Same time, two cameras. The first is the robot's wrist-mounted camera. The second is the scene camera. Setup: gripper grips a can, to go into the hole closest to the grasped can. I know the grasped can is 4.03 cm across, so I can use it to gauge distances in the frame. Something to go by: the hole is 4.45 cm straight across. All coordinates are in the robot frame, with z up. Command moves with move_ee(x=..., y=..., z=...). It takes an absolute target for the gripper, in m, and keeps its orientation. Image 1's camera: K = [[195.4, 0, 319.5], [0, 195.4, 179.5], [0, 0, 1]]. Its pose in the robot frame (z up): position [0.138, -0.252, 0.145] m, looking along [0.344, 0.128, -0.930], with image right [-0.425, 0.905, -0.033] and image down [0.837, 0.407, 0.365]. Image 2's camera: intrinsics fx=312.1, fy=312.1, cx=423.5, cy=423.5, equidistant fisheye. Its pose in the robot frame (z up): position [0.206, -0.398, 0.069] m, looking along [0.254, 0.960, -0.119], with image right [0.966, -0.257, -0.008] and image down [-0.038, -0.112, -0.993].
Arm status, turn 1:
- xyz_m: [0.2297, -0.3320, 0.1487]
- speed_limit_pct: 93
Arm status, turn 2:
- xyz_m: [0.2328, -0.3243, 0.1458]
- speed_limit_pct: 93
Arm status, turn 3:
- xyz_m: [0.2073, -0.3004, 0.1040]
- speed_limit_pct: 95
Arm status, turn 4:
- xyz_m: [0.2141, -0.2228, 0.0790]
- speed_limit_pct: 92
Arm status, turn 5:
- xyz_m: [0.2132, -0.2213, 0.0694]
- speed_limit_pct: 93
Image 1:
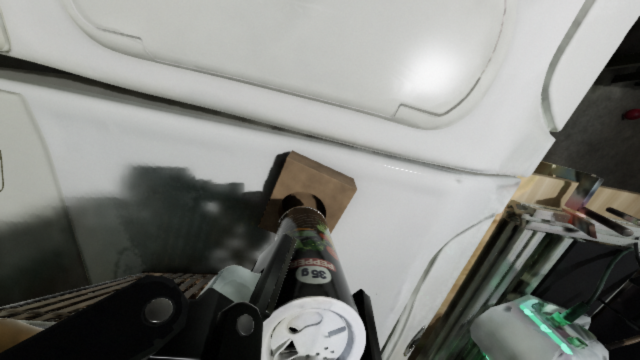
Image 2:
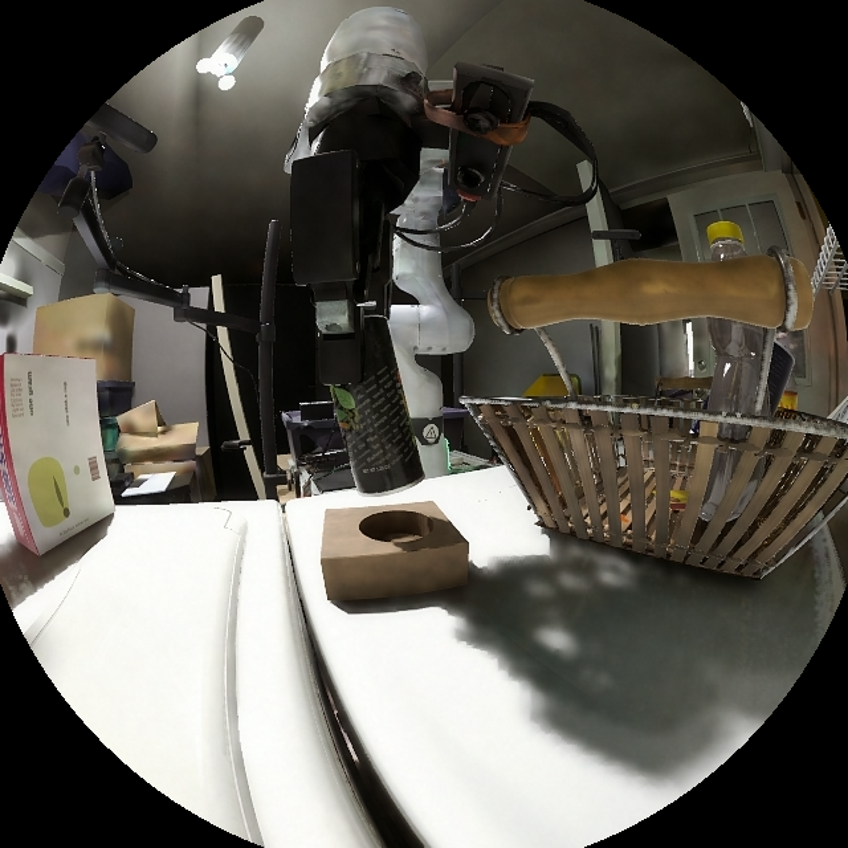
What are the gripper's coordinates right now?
[0.2132, -0.2213, 0.0694]
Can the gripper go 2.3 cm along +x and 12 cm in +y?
move_ee(x=0.2362, y=-0.1013, z=0.0694)
